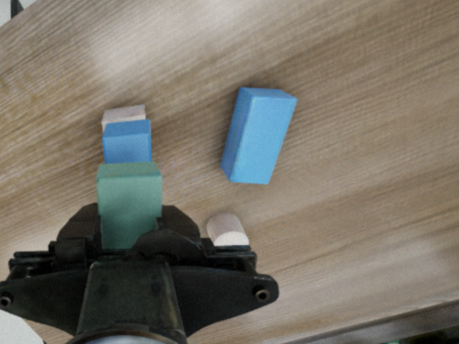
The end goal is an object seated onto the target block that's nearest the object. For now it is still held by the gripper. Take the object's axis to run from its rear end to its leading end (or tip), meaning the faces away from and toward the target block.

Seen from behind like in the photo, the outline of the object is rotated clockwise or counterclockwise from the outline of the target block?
clockwise
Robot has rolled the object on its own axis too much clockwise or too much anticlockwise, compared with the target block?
clockwise
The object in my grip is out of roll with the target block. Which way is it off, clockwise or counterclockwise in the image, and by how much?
Clockwise, by 2.8°.
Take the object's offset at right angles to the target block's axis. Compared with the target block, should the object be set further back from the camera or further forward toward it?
Further forward
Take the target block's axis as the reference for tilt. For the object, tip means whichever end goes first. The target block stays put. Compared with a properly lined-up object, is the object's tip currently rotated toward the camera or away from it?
The tip is rotated 10.9° away from the camera.
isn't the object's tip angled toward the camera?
no
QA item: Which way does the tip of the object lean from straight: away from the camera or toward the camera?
The tip leans 10.9° away from the camera.
